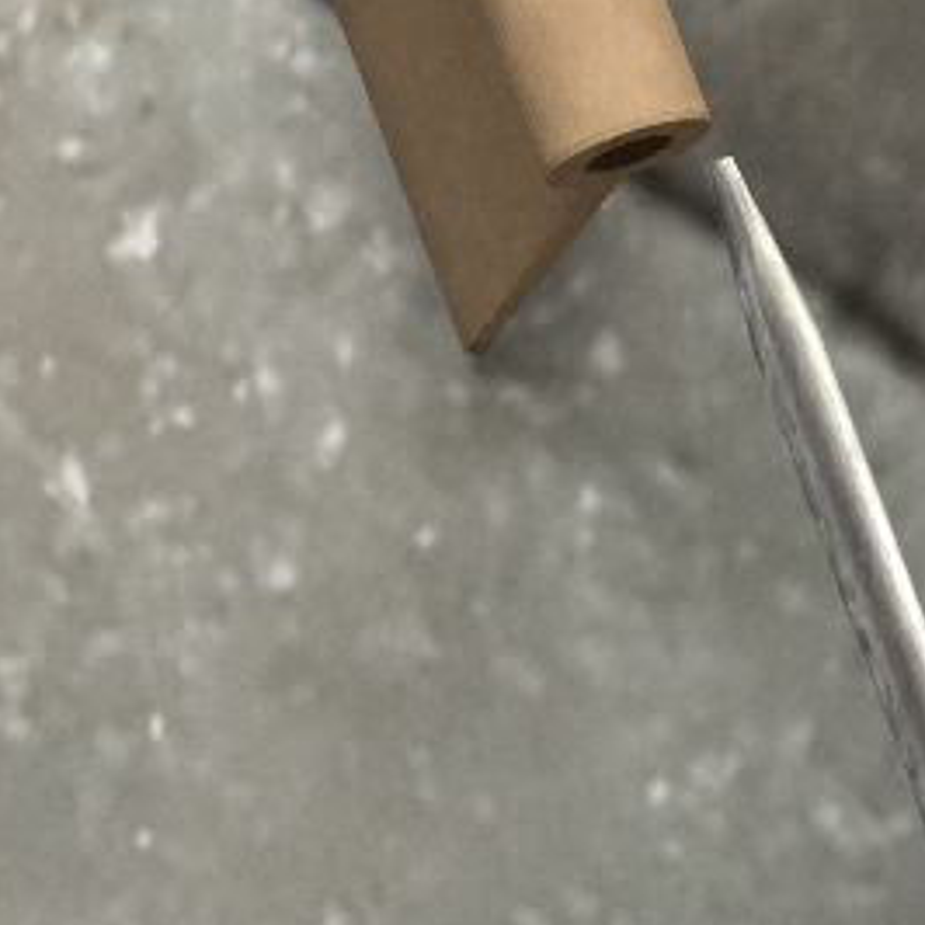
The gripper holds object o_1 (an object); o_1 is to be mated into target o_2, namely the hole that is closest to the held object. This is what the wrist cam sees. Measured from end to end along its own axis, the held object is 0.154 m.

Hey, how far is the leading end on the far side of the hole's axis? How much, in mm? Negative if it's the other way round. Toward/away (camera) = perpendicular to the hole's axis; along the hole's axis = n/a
8.3
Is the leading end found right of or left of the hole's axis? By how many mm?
5.7 mm right
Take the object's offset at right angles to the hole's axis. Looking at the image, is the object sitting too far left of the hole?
No
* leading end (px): [719, 162]
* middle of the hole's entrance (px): [628, 154]
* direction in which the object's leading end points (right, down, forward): [-0.35, -0.94, 0.00]
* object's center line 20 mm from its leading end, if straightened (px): [817, 423]
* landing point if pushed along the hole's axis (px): [715, 151]
